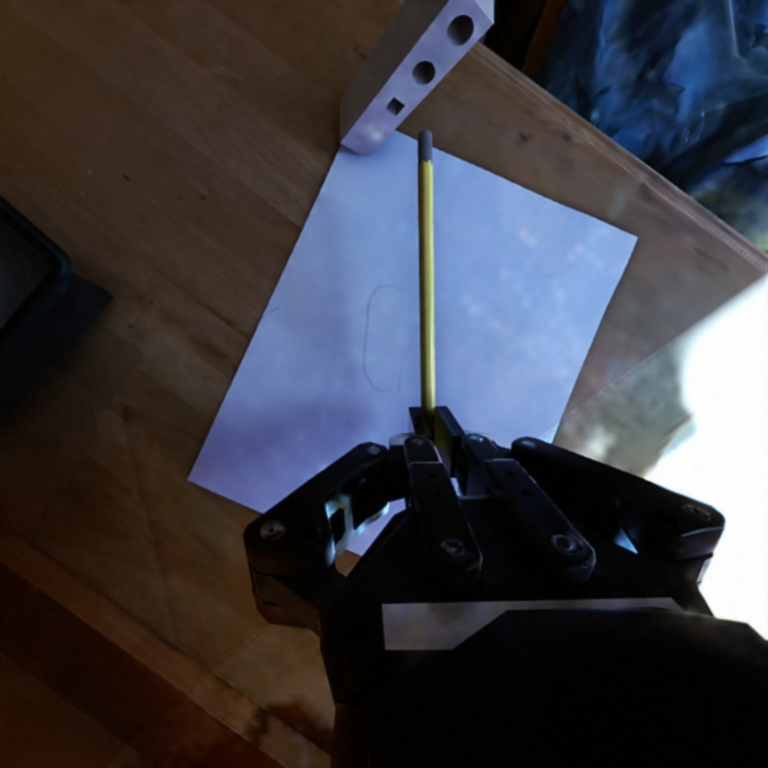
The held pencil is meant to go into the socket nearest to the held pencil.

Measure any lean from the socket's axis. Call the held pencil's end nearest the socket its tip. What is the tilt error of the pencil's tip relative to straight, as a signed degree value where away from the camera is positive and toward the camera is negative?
-7°
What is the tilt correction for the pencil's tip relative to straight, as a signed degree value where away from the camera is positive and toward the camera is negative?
+7°
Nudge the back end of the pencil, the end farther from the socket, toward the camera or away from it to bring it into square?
Toward the camera
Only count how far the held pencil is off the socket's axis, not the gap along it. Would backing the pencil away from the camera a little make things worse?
No
